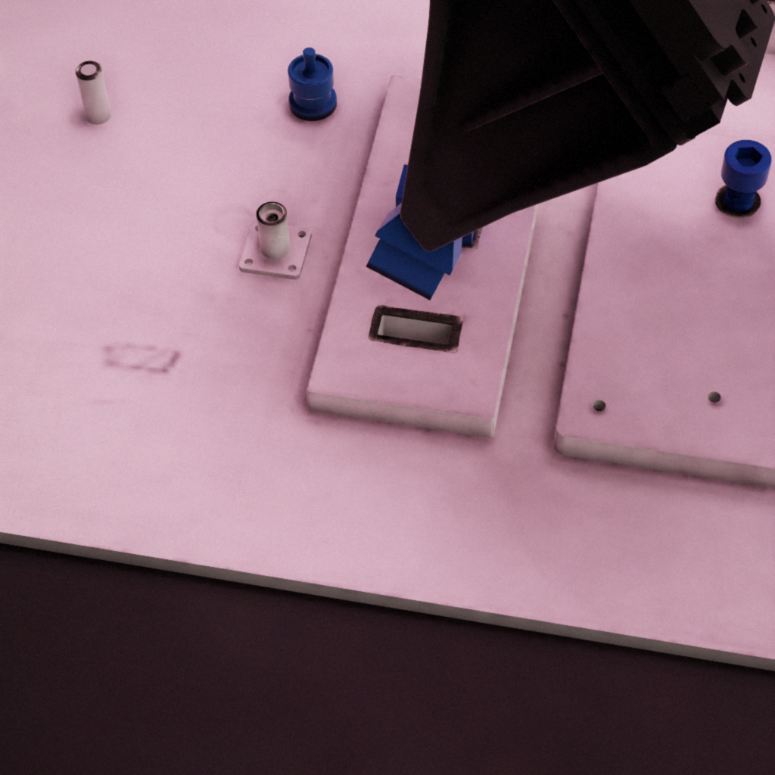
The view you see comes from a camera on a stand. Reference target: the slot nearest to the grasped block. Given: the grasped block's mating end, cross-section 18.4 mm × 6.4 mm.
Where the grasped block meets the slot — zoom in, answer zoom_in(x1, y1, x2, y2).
zoom_in(310, 210, 480, 380)
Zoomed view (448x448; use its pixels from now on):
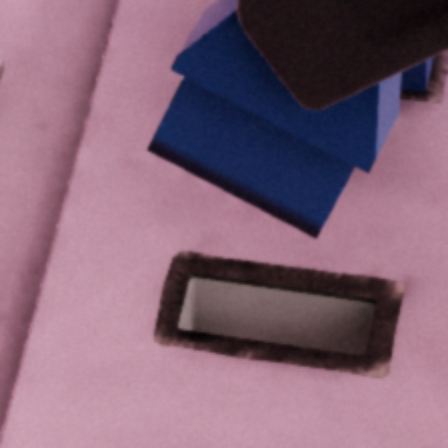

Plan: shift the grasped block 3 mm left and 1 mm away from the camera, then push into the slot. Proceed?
No. That move goes the wrong way. Swing the grasped block's back end 23° left and 14° towards the camera, pivoting on its lower end. Twist it 9° counterclockwise, as seen from its back end. Shift the grasped block 3 mm right and 1 mm away from the camera. Then guide it straight in.

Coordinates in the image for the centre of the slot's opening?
(277, 313)

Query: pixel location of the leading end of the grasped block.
(240, 178)

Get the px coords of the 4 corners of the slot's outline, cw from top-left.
(189, 271), (378, 298), (365, 356), (175, 329)

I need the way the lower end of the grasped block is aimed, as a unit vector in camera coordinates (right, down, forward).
[-0.38, 0.70, 0.60]

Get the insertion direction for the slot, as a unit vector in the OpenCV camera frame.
[0.02, 0.57, 0.82]

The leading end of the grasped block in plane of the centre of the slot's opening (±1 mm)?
No

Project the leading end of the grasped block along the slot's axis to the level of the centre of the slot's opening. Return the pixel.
(243, 320)
